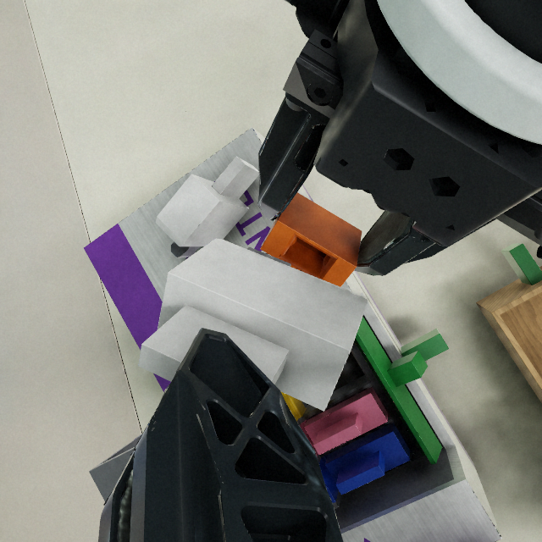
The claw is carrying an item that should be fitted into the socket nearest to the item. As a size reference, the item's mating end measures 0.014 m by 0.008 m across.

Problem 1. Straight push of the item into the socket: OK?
Not yet. Tilt the item's tail end 9° right and 8° farther from the camera, pivoting on its leading end. Twist it 14° clockwise, as seen from its tail end. Shift the item 10.9 mm right and 7.5 mm farther from the camera. Then slide it straight in.
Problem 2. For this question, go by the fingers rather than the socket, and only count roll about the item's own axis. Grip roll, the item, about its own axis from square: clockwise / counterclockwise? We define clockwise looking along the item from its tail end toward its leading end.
counterclockwise
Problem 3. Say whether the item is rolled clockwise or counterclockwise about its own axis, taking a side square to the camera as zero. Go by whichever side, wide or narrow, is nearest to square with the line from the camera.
counterclockwise
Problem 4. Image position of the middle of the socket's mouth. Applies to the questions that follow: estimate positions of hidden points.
(307, 257)
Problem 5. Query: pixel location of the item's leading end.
(269, 263)
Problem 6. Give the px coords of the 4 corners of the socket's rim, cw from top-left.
(294, 235), (334, 258), (319, 278), (281, 256)
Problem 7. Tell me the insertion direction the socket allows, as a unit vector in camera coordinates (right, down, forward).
[0.23, -0.53, 0.81]
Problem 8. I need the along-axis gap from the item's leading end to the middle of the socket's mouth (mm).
22.4
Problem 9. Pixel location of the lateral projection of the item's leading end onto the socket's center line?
(295, 294)
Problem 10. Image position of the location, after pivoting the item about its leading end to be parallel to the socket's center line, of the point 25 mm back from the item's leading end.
(247, 312)
